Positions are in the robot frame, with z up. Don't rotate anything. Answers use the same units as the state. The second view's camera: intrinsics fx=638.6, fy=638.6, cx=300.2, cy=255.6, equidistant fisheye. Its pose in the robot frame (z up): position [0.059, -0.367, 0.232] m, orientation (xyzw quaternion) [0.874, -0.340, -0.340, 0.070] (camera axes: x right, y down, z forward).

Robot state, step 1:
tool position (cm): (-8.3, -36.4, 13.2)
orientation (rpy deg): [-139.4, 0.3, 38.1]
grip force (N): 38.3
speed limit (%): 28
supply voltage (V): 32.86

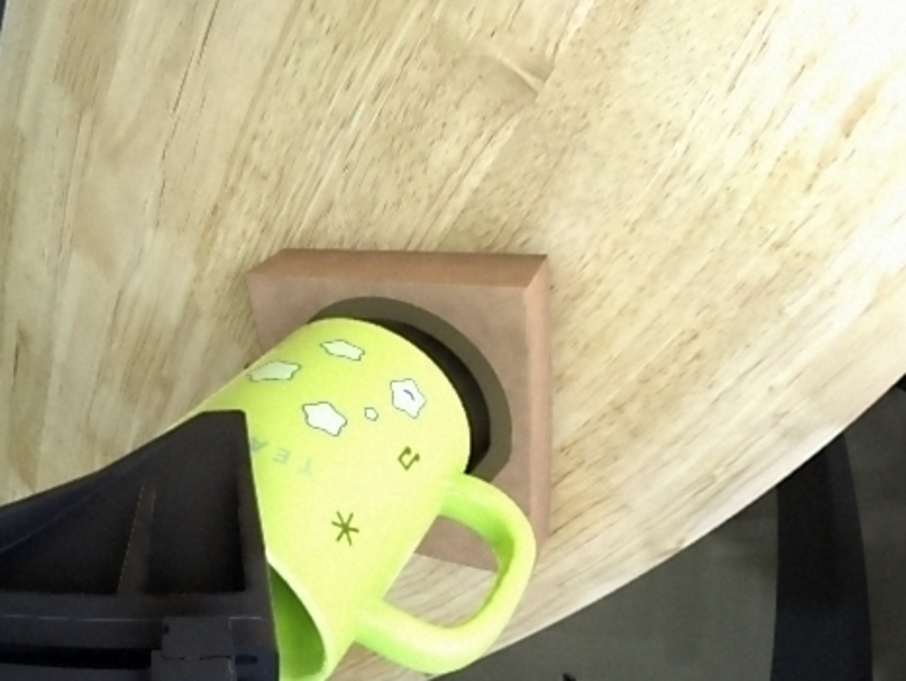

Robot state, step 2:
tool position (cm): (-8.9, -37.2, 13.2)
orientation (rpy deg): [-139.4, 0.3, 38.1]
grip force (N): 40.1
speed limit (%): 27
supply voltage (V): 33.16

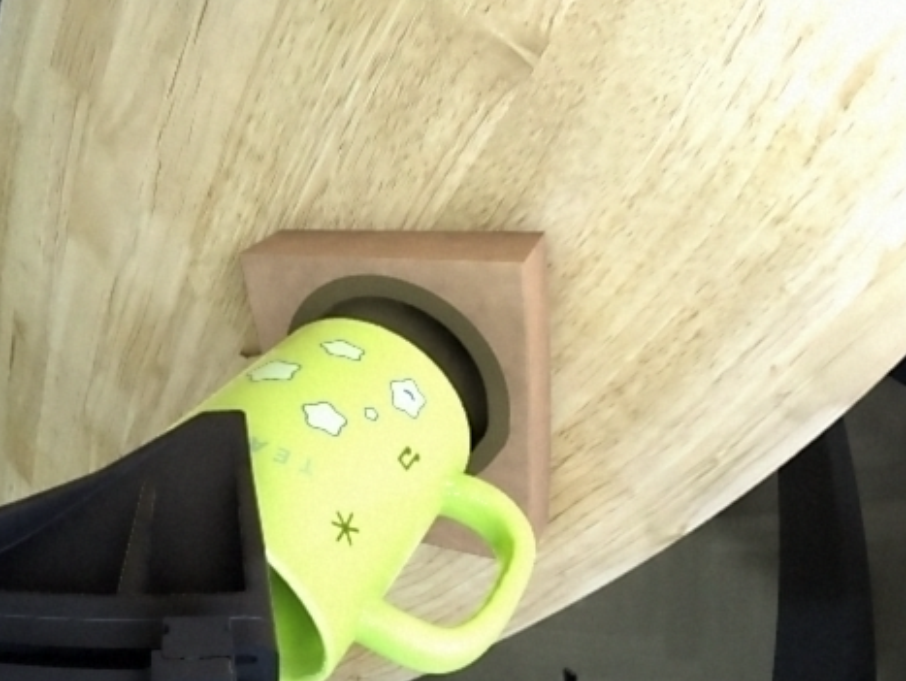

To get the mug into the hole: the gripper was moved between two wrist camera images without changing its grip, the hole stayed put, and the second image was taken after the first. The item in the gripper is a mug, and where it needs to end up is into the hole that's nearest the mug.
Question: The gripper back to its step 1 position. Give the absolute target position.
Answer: (-8.3, -36.4, 13.2)
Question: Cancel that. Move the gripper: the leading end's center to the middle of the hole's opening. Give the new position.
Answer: (-10.3, -37.5, 9.8)
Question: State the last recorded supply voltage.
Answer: 33.16 V
